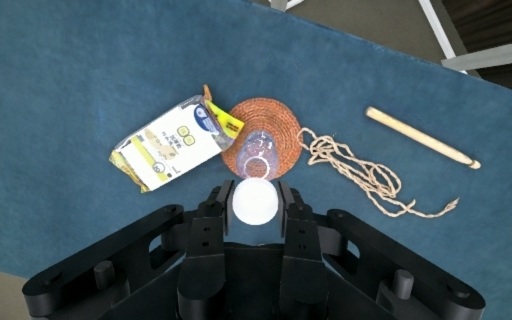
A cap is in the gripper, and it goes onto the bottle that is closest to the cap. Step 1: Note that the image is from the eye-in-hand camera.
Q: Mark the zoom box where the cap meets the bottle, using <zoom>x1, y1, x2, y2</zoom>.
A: <zoom>170, 120, 310, 260</zoom>
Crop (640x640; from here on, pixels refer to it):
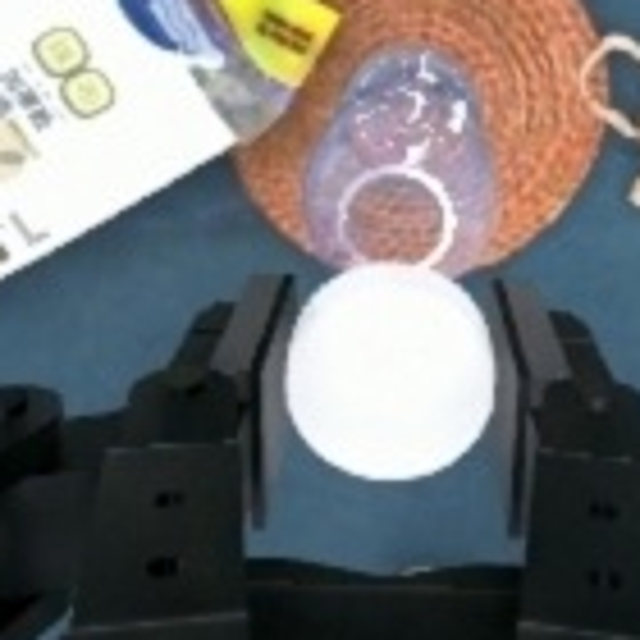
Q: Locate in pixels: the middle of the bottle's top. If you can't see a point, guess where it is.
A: (395, 222)
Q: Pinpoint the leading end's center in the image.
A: (391, 357)
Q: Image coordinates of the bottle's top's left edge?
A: (335, 215)
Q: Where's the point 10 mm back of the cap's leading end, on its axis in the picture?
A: (390, 386)
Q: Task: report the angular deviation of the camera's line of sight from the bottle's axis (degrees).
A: 18 degrees
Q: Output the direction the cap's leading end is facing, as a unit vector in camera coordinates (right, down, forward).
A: [0.01, -0.26, 0.97]
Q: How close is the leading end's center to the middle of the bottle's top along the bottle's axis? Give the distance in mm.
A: Hard to tell at this size: roughly 96 to 123 mm. A closer look would settle it.
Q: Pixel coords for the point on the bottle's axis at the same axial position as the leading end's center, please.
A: (372, 414)
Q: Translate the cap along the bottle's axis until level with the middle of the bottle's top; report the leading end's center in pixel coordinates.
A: (407, 185)
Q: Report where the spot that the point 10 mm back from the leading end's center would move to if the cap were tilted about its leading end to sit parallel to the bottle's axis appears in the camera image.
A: (388, 386)
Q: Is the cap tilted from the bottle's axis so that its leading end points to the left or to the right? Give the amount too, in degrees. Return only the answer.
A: Left, 2 degrees
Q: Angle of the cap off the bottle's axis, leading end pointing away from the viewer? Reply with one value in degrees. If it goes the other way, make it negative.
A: 0
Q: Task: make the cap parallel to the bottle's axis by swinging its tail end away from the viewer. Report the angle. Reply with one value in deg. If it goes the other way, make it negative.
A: 0
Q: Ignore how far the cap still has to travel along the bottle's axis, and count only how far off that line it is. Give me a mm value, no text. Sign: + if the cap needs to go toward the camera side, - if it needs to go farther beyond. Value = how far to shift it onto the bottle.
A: -10
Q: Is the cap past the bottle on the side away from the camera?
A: No
